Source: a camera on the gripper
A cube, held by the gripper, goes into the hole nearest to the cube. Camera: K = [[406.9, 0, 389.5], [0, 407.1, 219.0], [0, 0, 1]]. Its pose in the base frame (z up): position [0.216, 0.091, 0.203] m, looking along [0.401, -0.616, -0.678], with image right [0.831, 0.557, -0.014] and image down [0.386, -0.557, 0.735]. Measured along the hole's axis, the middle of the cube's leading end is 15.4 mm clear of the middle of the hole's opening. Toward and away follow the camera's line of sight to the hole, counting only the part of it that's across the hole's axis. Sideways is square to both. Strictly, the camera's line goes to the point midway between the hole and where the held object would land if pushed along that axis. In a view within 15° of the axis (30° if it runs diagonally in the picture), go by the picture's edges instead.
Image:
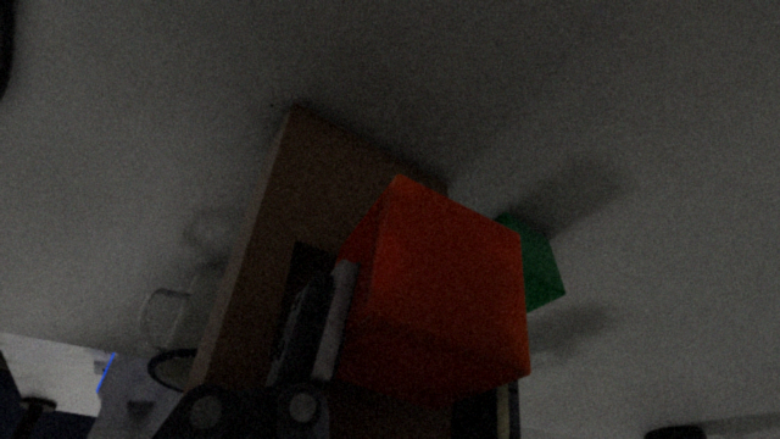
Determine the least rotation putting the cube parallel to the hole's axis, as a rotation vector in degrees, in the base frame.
[-5, 0, -6]
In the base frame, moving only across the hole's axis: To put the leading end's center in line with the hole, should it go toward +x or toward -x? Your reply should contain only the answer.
-x
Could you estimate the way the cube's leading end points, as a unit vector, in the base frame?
[0.11, -0.99, -0.08]
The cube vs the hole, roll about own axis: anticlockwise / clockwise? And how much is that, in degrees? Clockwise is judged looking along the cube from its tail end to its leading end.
6.0° clockwise
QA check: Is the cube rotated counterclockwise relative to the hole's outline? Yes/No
No
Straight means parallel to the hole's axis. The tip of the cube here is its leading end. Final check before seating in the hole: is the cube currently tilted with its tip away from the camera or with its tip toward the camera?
It is tilted with its tip 7.5° away from the camera.
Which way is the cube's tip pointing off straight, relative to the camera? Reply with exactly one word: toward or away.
away
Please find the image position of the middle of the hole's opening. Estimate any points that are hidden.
(344,313)
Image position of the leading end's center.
(384,324)
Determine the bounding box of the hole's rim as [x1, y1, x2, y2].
[268, 239, 397, 395]
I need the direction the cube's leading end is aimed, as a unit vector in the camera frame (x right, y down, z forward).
[-0.46, 0.53, 0.71]
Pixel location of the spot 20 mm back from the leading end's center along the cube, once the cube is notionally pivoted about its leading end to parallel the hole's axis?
(415,301)
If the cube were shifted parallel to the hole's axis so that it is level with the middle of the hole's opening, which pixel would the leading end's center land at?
(362,339)
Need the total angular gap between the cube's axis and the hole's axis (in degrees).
7.6
